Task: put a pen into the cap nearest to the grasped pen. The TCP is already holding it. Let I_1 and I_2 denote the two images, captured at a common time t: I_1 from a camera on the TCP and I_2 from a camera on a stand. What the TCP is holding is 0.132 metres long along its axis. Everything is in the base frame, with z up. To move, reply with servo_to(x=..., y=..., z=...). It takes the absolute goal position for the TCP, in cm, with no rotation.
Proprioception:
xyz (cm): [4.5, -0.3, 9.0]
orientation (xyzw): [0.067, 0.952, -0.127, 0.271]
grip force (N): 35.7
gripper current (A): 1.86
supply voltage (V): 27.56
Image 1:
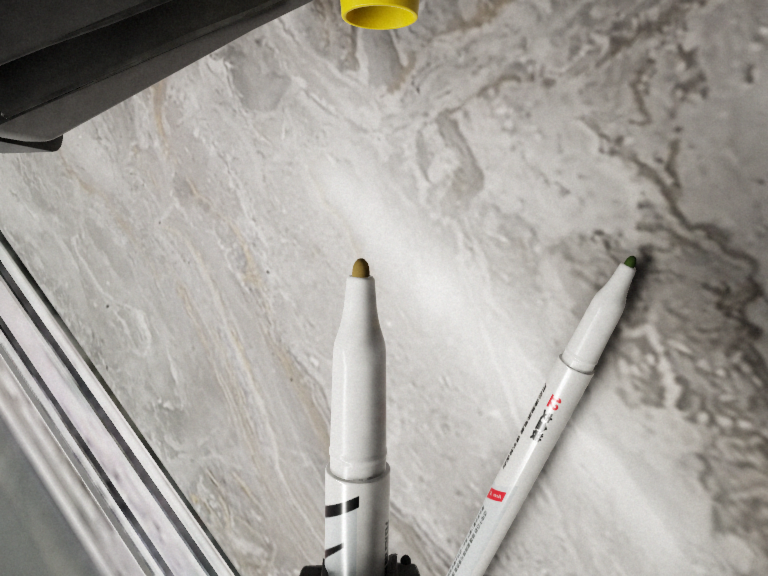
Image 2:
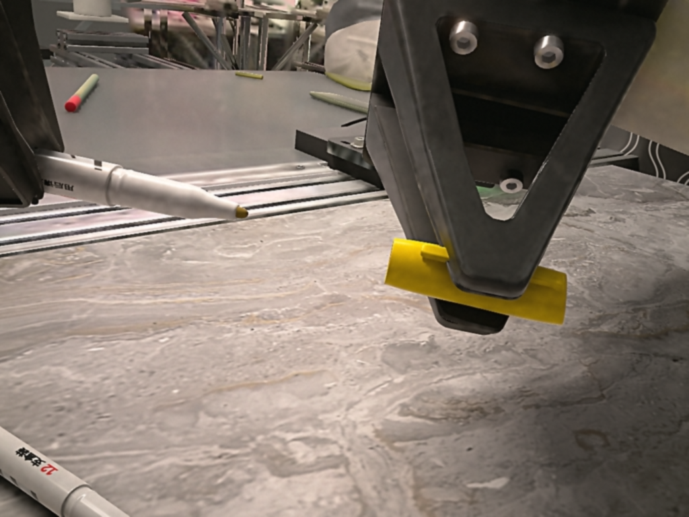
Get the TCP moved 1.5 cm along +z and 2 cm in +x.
servo_to(x=6.5, y=-0.3, z=10.5)
